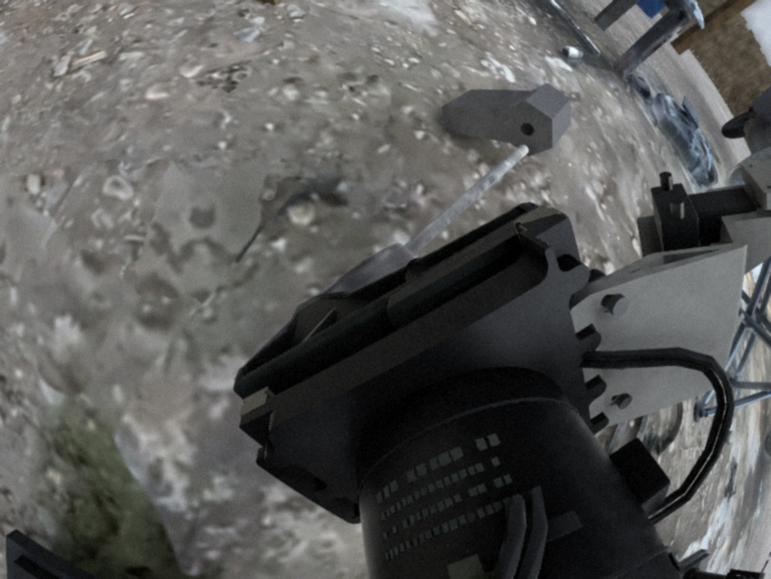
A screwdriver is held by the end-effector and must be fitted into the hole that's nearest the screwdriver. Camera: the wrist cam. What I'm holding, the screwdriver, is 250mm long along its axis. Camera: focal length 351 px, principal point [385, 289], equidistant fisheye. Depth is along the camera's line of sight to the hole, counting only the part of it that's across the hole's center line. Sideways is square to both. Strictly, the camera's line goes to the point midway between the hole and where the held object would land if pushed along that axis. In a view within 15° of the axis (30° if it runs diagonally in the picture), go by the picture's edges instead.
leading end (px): [523, 149]
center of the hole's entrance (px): [527, 129]
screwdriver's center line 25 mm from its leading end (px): [508, 162]
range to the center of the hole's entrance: 28.8 cm
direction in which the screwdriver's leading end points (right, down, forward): [0.70, -0.64, 0.32]
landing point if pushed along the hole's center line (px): [528, 144]
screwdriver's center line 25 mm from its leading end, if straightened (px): [511, 162]

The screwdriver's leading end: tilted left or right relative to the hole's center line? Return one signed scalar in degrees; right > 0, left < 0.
4

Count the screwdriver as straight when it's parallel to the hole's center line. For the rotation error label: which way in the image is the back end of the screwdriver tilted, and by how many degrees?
Left, 4°

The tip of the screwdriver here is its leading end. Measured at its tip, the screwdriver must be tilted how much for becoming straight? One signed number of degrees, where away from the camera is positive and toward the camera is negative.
+6°

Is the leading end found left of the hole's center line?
no

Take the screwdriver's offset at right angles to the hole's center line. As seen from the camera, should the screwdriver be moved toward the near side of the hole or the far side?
near
